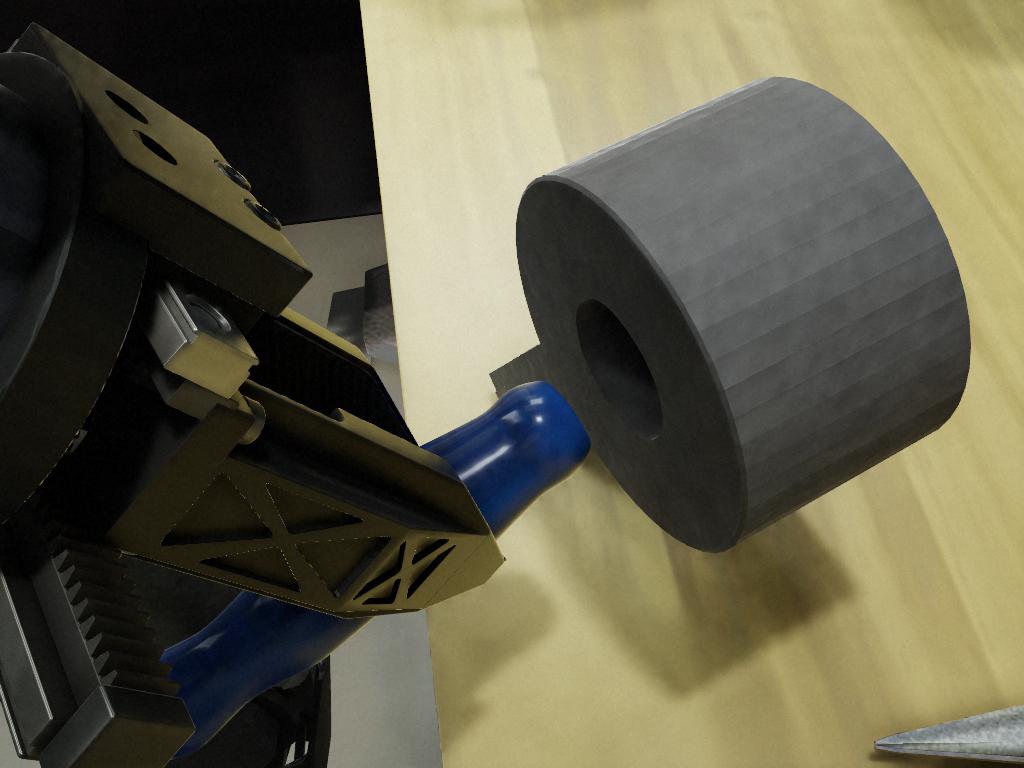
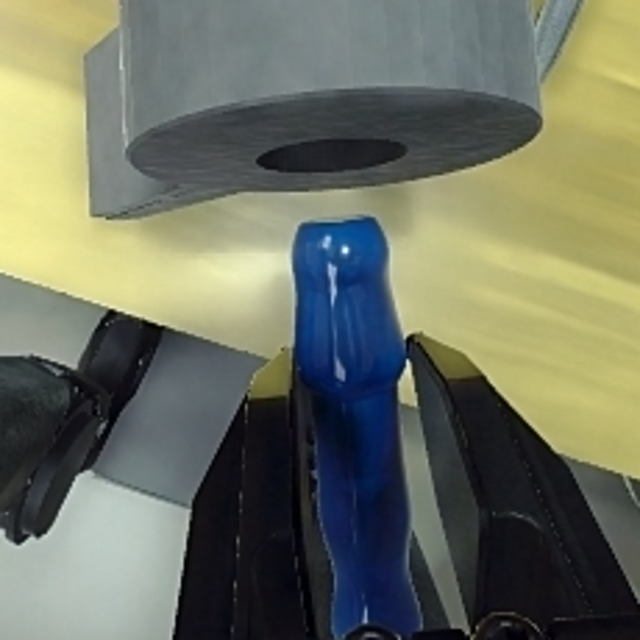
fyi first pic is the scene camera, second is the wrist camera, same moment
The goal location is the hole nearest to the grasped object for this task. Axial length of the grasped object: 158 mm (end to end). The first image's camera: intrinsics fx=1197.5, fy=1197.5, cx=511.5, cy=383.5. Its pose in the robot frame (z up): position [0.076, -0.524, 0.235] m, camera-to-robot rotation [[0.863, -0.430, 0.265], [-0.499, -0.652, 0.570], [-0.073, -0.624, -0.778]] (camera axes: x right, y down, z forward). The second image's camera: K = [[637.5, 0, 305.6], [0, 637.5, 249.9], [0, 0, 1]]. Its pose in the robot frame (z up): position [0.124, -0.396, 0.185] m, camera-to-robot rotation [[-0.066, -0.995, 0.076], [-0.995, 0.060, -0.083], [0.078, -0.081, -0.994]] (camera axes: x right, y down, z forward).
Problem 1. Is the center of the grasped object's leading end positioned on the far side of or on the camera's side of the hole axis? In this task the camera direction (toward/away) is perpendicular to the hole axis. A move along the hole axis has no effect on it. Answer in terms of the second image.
Far side
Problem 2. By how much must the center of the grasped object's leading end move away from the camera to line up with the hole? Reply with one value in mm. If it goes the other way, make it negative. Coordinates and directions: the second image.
-3.9
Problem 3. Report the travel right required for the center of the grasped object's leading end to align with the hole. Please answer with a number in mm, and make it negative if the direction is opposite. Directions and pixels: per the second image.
0.0
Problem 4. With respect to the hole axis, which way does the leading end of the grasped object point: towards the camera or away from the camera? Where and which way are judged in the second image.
Towards
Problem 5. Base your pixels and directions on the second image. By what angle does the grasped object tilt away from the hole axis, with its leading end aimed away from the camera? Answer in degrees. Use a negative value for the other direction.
-12
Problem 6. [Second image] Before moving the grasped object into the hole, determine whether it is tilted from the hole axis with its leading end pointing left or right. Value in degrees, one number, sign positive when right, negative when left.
-1
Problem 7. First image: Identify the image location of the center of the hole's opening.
(617, 370)
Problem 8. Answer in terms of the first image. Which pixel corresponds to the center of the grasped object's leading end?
(568, 412)
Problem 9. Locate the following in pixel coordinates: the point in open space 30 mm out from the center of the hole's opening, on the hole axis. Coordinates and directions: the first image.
(469, 445)
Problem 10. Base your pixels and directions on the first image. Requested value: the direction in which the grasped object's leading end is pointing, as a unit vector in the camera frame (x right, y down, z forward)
[0.80, -0.58, 0.13]
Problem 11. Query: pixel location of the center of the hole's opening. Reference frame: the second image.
(332, 157)
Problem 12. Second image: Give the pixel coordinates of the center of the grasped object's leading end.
(336, 218)
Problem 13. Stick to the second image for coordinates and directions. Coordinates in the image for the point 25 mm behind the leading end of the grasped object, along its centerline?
(348, 347)
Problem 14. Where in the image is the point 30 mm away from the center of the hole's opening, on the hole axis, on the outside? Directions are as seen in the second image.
(343, 322)
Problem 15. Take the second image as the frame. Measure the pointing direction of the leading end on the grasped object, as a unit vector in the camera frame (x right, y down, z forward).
[-0.10, -0.99, -0.14]
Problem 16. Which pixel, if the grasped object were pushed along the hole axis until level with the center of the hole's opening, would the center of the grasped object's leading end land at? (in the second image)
(332, 162)
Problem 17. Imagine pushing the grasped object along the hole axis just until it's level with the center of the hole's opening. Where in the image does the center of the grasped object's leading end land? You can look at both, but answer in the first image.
(619, 385)
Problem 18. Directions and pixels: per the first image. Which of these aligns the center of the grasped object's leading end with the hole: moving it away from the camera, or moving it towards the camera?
Towards
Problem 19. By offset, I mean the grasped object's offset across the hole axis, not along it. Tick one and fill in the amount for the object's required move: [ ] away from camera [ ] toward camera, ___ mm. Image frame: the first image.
Toward camera, 2.9 mm
